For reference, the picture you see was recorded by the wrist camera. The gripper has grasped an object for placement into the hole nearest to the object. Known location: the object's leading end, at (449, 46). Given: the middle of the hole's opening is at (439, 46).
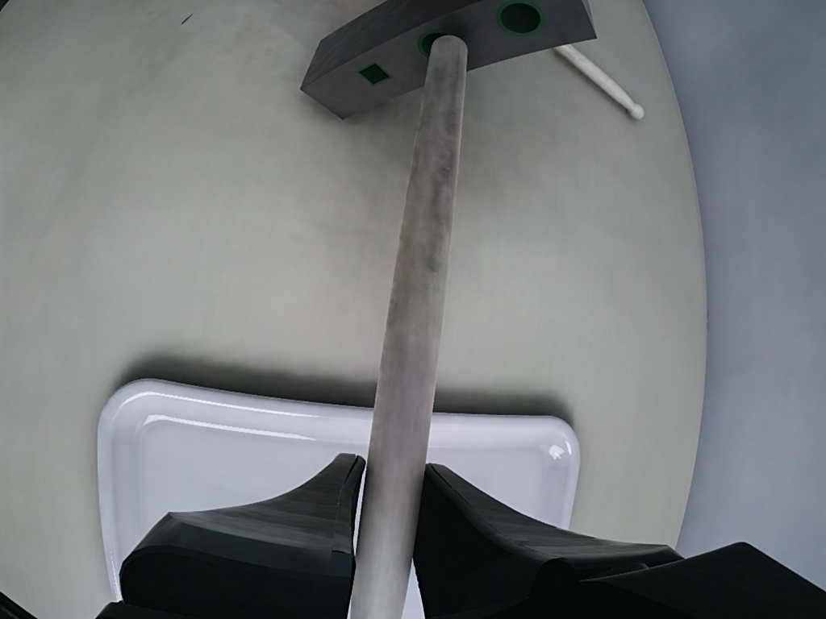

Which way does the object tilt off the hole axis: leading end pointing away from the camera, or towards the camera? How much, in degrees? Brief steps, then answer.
Leading end at (449, 46)
50 mm back along its center line: (438, 132)
If it were straight, that would be at (435, 140)
The difference has a component of 7.5 px towards the camera
At about 1.73 px/mm, that's 7.5 / 1.73 = 4.3 mm
Its back end leans asin(4.3 / 50) = 5° that way, so its leading end points away from the camera
Answer: 5° away
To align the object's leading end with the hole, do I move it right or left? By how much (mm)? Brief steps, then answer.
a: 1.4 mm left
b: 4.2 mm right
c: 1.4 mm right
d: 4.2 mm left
Leading end at (449, 46), hole at (439, 46)
Gap along the axis ≈ 6.5 mm
Pushed straight in, it lands at (451, 37)
Its miss has a component of 10.1 px right
Scale that way ≈ 2.41 px/mm
Offset = 10.1 / 2.41 = 4.2 mm
Answer: d
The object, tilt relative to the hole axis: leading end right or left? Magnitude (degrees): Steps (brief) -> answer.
Leading end at (449, 46)
50 mm back along its center line: (438, 132)
If it were straight, that would be at (435, 140)
The difference has a component of 2.1 px right
At about 3.05 px/mm, that's 2.1 / 3.05 = 0.7 mm
Its back end leans asin(0.7 / 50) = 1° that way, so its leading end points left
Answer: 1° left
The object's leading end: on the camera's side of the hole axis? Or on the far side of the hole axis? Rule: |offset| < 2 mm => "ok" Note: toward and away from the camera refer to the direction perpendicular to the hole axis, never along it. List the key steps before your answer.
Leading end at (449, 46), hole at (439, 46)
Gap along the axis ≈ 6.5 mm
Pushed straight in, it lands at (451, 37)
Its miss has a component of 10.6 px towards the camera
Scale that way ≈ 1.7 px/mm
Offset = 10.6 / 1.7 = 6.2 mm
Answer: Camera's side
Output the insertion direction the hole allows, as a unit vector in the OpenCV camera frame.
[0.15, -0.97, 0.17]
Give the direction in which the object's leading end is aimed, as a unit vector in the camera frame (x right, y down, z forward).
[0.13, -0.96, 0.26]
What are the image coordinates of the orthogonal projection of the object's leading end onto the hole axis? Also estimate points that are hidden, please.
(437, 55)
